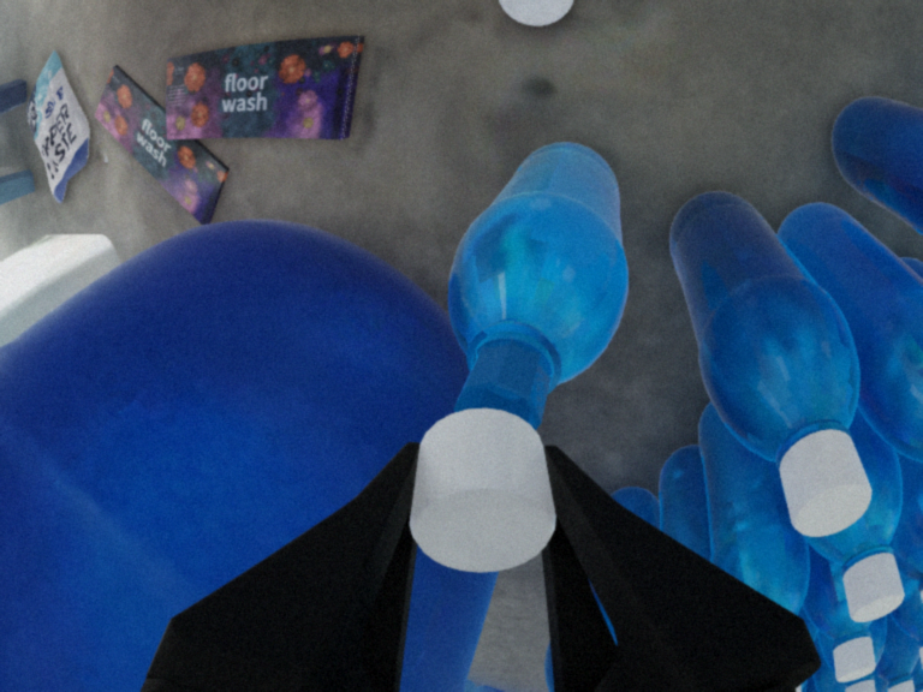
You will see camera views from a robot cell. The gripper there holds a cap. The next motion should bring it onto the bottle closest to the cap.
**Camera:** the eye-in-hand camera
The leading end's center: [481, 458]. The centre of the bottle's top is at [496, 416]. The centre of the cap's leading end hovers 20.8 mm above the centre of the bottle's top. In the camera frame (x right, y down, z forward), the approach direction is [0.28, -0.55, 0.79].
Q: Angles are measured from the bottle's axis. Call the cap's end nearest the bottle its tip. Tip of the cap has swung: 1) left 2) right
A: 1
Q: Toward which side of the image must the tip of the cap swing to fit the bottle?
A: Right
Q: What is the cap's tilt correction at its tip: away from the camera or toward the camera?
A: The tip needs 9.2° toward the camera.
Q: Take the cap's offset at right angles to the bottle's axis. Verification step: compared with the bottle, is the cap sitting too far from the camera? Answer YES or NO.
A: NO
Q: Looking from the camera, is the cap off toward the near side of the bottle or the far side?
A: Near side
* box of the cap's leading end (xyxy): [418, 408, 543, 500]
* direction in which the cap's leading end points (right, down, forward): [0.02, -0.48, 0.88]
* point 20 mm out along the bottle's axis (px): [479, 468]
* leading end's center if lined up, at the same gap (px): [478, 470]
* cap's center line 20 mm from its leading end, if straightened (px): [458, 523]
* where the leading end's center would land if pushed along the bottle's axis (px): [499, 403]
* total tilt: 16.3 deg
